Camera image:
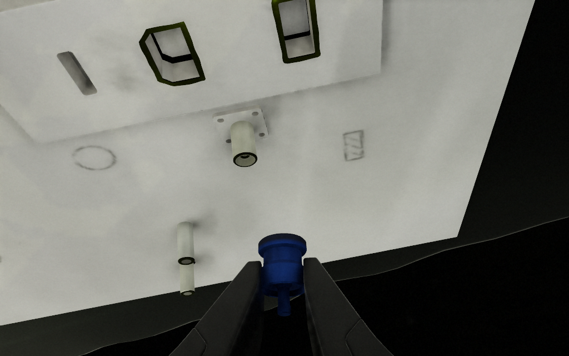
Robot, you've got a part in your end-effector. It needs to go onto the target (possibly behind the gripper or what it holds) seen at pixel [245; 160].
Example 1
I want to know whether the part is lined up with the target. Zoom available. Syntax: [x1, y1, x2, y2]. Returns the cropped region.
[110, 66, 400, 356]
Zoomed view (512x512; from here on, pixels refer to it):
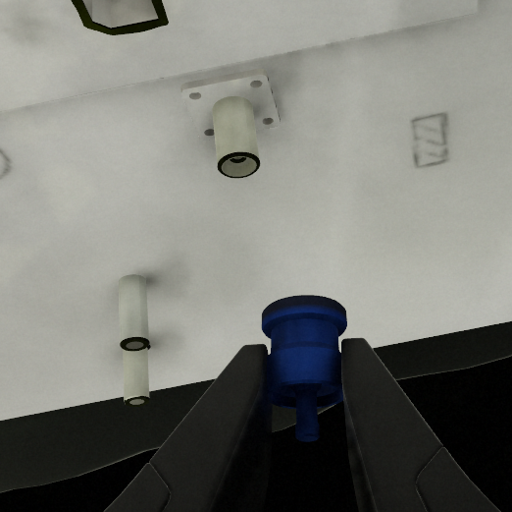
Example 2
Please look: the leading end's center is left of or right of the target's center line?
Right
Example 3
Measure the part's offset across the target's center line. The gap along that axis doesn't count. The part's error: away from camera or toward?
Toward the camera.
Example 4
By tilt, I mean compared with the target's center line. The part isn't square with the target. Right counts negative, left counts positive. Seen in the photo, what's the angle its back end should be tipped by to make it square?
-7°
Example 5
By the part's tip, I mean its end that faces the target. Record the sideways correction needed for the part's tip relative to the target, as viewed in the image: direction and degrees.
Left, 7°
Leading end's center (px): [304, 311]
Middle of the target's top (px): [239, 166]
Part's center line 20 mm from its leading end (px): [306, 423]
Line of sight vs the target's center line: 54°
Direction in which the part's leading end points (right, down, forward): [-0.02, -0.84, 0.54]
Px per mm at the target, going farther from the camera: 3.0
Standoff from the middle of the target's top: 35.6 mm
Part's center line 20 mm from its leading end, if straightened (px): [321, 421]
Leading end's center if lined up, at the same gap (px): [259, 327]
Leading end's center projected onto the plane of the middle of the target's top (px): [278, 150]
